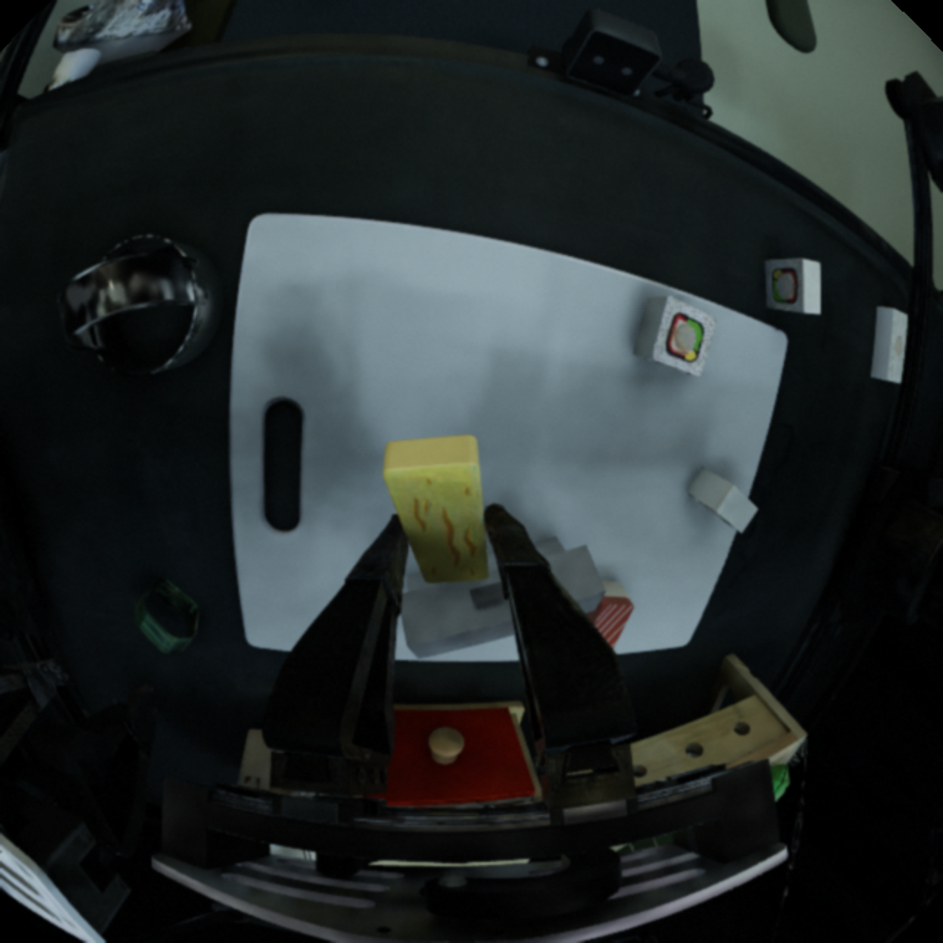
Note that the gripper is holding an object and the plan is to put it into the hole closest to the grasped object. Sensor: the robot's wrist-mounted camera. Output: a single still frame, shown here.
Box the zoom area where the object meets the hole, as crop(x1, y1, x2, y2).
crop(330, 370, 610, 650)
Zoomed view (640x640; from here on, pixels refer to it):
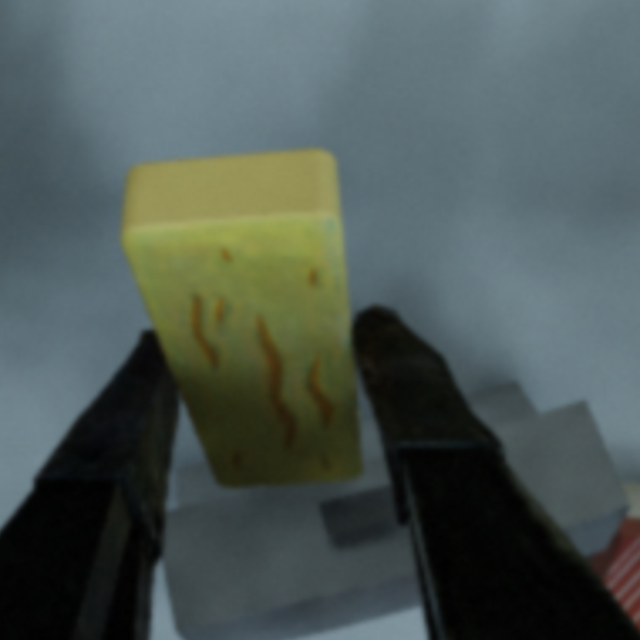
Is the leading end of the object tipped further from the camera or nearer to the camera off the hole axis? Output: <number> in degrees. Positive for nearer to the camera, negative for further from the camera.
+1
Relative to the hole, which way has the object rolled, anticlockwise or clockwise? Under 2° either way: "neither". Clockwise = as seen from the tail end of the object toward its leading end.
Clockwise
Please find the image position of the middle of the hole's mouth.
(386, 510)
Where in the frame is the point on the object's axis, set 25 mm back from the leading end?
(274, 394)
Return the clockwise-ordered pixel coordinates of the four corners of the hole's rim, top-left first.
(318, 502), (440, 470), (456, 517), (331, 551)
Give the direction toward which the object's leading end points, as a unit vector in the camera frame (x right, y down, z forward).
[0.07, 0.60, 0.80]
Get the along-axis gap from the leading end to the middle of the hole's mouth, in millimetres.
32.1
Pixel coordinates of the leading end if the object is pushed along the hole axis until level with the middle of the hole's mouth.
(305, 519)
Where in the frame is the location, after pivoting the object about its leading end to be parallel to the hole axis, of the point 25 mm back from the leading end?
(273, 396)
